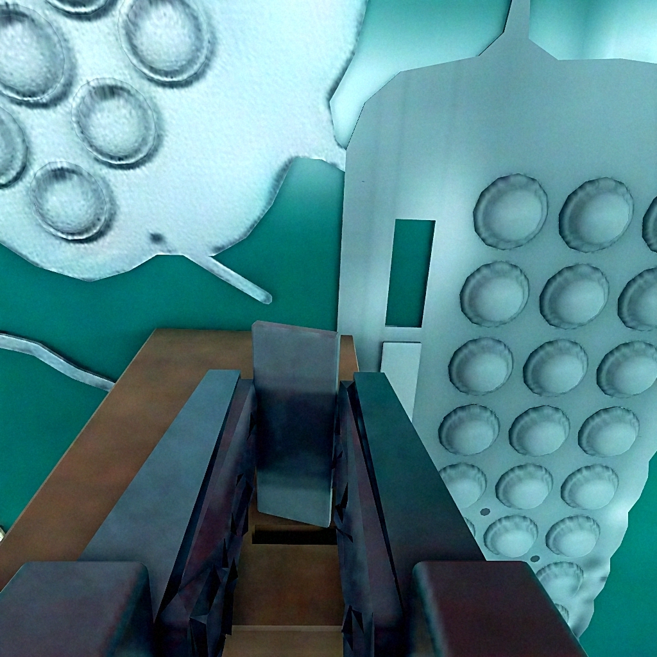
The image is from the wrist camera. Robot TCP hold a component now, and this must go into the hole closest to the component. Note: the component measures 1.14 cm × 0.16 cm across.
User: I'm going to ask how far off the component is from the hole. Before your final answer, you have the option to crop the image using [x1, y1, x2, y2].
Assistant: [100, 190, 480, 570]
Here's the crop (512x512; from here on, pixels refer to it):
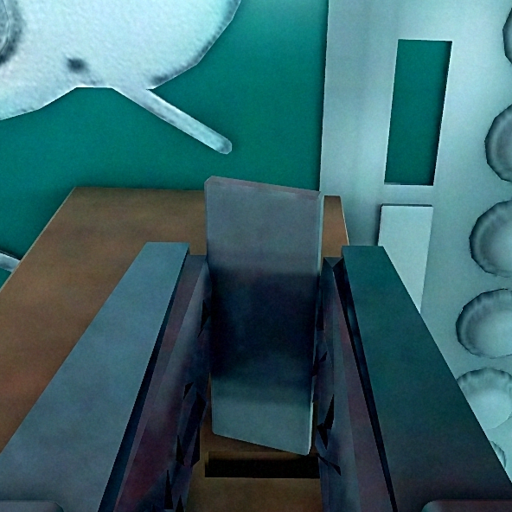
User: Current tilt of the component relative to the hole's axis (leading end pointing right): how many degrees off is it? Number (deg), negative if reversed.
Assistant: +1
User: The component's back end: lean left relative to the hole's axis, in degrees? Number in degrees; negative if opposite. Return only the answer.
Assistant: +1
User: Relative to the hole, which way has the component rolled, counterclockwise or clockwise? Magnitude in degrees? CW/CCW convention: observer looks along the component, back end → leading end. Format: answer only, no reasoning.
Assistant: 16° clockwise
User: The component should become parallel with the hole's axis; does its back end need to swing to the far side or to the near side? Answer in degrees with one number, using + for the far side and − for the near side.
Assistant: +1
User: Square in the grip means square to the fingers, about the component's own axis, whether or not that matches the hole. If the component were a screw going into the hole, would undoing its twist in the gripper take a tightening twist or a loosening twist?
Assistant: It would take a loosening twist of 17 degrees.
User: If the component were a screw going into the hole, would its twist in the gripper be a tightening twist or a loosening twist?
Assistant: It would be a tightening twist of 17 degrees.
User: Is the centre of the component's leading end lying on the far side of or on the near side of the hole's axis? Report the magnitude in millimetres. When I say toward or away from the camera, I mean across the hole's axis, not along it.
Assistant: 1.0 mm to the far side
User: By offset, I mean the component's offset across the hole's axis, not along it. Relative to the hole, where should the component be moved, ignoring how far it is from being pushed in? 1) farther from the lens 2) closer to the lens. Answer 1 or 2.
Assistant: 2
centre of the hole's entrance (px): (262, 464)
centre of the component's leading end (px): (261, 440)
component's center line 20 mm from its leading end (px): (262, 293)
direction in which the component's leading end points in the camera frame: [-0.04, 0.91, 0.42]
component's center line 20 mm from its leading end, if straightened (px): (264, 292)
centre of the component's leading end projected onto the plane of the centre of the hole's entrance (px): (260, 457)
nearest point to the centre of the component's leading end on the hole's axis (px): (263, 447)
